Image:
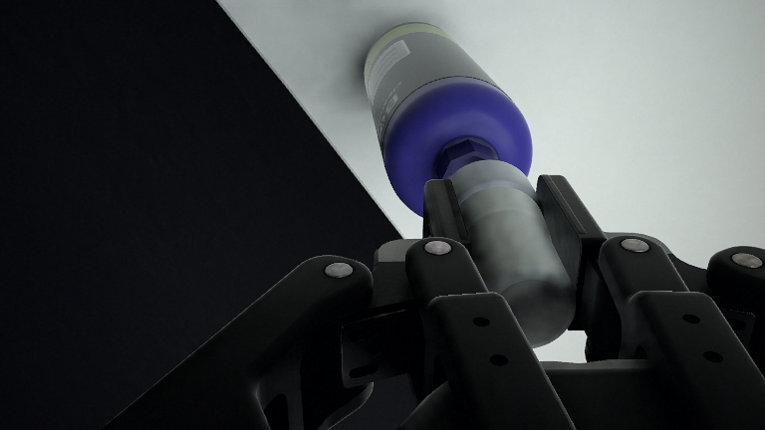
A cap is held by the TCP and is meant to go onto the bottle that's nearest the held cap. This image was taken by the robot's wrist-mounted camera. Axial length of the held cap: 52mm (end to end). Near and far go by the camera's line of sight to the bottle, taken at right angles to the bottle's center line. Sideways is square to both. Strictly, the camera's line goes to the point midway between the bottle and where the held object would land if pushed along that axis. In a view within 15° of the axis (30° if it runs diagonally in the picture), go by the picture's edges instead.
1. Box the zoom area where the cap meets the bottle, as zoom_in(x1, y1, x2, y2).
zoom_in(360, 30, 660, 330)
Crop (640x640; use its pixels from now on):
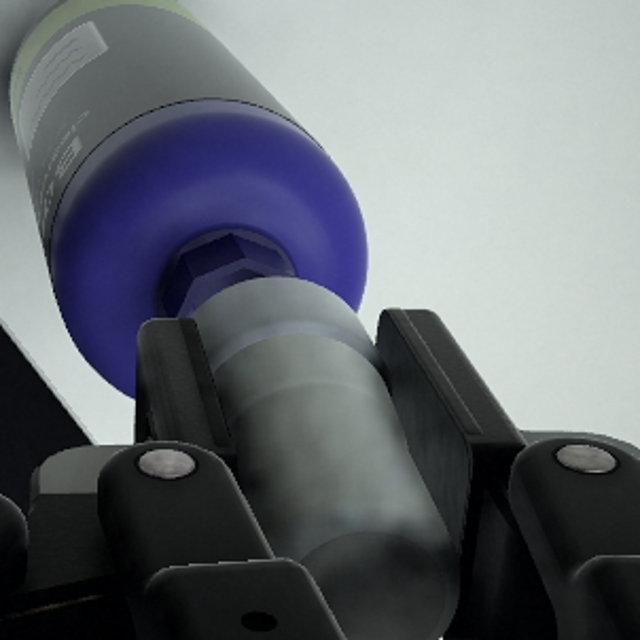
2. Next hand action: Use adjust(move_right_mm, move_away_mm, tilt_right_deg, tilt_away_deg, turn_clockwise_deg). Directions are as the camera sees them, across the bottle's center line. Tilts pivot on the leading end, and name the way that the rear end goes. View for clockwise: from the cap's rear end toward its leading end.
adjust(0.0, 6.2, 3, 1, 0)
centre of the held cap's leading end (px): [268, 371]
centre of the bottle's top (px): [241, 323]
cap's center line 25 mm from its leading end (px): [307, 467]
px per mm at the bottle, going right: 7.1
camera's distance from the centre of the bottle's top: 21.1 cm
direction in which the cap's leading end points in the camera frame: [-0.03, -0.42, 0.91]
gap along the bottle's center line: 29.6 mm
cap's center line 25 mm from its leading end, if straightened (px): [318, 463]
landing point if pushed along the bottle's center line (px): [222, 288]
